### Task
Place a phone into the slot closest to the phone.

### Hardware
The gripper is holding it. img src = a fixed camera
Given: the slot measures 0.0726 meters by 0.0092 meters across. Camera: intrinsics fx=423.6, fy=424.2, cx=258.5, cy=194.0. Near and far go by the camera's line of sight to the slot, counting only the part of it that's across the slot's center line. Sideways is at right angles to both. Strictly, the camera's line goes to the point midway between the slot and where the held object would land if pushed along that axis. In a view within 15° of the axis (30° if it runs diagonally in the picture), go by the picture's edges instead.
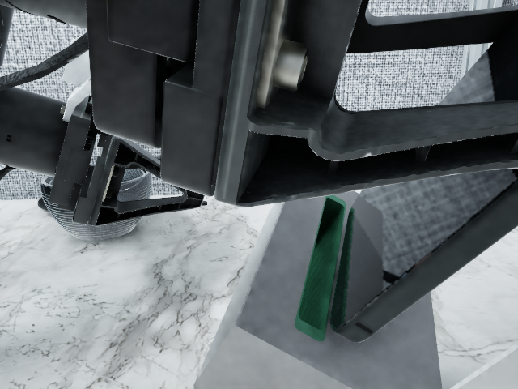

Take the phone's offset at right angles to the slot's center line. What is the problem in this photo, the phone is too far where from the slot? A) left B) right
B
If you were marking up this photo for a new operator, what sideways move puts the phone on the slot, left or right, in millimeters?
Left, 9 mm
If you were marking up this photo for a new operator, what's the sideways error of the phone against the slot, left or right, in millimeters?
Right, 9 mm
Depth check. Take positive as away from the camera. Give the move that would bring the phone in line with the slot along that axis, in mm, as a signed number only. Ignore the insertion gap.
+5
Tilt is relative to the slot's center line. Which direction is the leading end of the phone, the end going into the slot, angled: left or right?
left
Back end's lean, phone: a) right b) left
a
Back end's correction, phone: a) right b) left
b
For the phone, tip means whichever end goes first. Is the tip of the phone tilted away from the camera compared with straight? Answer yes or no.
yes
